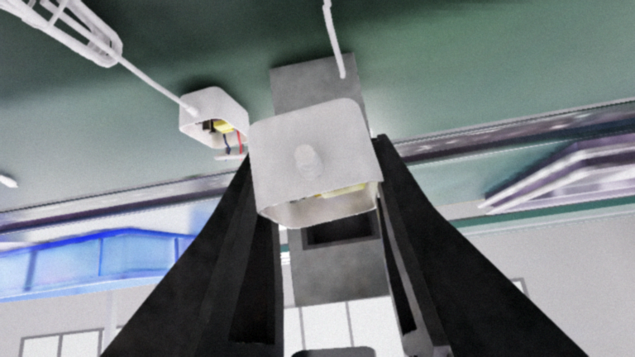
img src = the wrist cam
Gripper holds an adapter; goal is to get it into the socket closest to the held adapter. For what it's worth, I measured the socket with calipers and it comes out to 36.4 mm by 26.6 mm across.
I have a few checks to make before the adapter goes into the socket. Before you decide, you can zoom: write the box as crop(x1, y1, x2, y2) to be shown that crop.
crop(240, 100, 410, 270)
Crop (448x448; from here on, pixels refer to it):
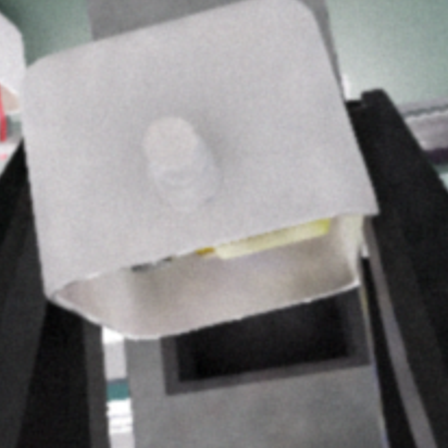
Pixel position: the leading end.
(230, 239)
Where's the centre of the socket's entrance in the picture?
(257, 304)
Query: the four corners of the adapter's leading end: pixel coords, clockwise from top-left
(125, 190), (301, 144), (343, 293), (156, 339)
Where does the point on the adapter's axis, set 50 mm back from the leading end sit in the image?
(173, 121)
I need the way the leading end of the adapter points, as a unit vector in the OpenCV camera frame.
[0.14, 0.26, 0.96]
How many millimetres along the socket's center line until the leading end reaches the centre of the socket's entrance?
Hard to tell when looking along the axis: probably 32 to 50 mm. A look from the side would settle it.
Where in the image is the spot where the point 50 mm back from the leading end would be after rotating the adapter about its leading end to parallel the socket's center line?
(177, 114)
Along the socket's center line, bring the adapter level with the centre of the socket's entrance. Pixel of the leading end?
(252, 294)
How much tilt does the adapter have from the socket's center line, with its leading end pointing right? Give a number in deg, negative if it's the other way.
0.4
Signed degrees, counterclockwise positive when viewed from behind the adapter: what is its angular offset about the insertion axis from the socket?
+4.8
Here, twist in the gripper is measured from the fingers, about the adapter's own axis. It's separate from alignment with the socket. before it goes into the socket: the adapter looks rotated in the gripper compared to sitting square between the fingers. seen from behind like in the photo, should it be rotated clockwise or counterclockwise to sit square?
clockwise
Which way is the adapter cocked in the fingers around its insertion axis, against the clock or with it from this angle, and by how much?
Against the clock, 7.6°
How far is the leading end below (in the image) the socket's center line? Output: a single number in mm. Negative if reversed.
-2.2
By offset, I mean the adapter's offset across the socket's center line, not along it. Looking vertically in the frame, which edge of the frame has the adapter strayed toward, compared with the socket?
The top edge
